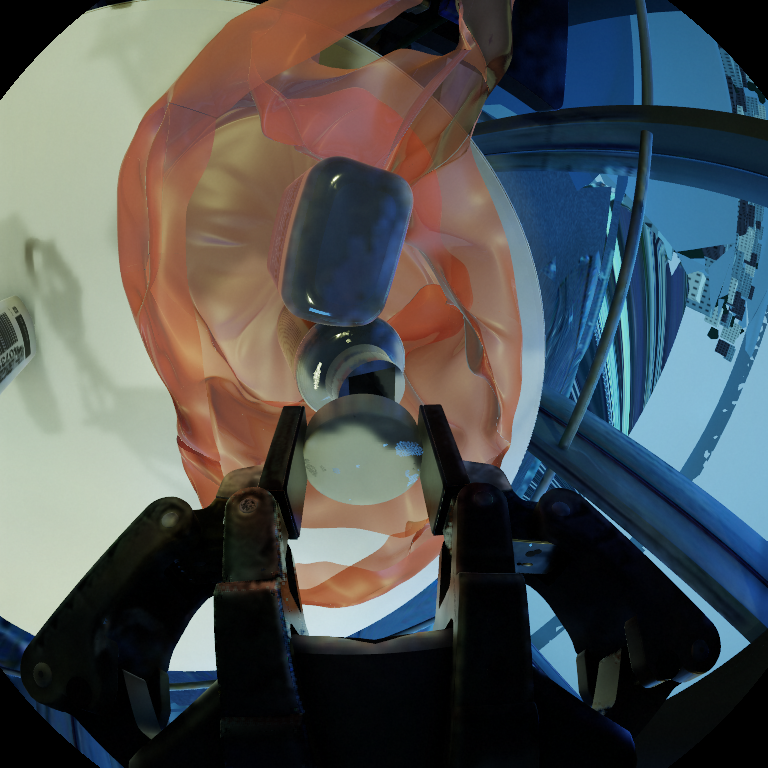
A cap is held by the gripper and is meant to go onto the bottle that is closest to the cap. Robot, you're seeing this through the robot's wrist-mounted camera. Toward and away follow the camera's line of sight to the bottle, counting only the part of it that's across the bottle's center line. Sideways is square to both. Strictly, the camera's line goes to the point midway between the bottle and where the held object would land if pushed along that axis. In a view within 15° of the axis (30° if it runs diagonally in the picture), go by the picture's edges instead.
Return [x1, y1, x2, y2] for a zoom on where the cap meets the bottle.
[180, 230, 470, 520]
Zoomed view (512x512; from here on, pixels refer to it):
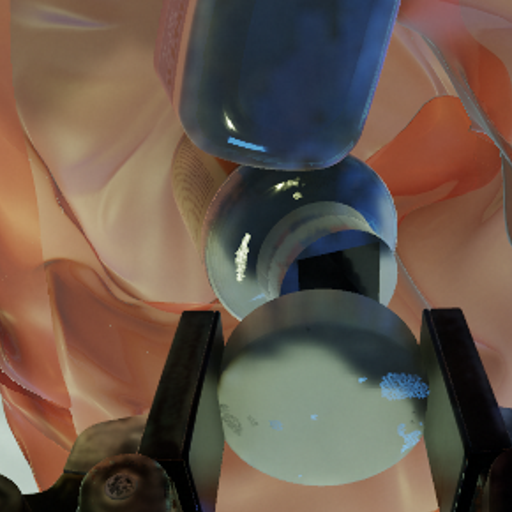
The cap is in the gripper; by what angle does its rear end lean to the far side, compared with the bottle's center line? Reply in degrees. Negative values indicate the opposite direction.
-12
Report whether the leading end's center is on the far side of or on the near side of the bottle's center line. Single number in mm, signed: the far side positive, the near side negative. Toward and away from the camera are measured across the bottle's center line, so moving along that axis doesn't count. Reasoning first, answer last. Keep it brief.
Leading end at (321, 377), bottle at (340, 288)
Gap along the axis ≈ 28.5 mm
Pushed straight on, it lands at (275, 303)
Its miss has a component of 26.6 px to the near side
Scale that way ≈ 3.36 px/mm
Offset = 26.6 / 3.36 = 7.9 mm
Answer: -7.9
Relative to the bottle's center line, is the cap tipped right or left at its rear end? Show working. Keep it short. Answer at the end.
Leading end at (321, 377)
10 mm back along its center line: (323, 411)
If it were straight, that would be at (342, 409)
The difference has a component of 16.3 px left
At about 5.49 px/mm, that's 16.3 / 5.49 = 3.0 mm
Its rear end leans asin(3.0 / 10) = 17° that way, so its leading end points right
Answer: Left
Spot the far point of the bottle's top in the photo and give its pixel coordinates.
(366, 328)
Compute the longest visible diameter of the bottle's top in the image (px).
129 px
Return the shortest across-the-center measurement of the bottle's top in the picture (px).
99 px
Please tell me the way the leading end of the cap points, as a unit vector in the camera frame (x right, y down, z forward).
[-0.08, -0.47, 0.88]
